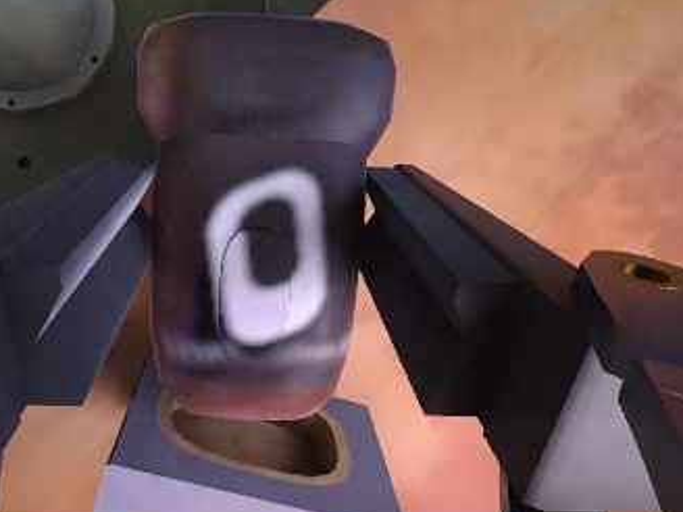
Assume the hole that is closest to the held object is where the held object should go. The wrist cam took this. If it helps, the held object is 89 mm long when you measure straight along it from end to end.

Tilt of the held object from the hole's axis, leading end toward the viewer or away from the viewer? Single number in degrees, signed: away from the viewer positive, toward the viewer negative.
-7
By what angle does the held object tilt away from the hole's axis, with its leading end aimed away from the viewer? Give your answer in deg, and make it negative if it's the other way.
-7
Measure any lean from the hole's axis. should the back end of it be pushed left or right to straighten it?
right
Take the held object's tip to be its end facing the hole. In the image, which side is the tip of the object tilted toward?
Right
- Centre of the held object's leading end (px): (247, 404)
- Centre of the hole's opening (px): (256, 423)
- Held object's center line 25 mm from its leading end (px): (252, 311)
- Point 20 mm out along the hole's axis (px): (283, 364)
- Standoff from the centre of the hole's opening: 5.1 mm
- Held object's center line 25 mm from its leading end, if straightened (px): (281, 325)
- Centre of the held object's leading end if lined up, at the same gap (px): (263, 409)
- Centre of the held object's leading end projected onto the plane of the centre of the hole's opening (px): (240, 419)
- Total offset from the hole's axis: 4.3 mm
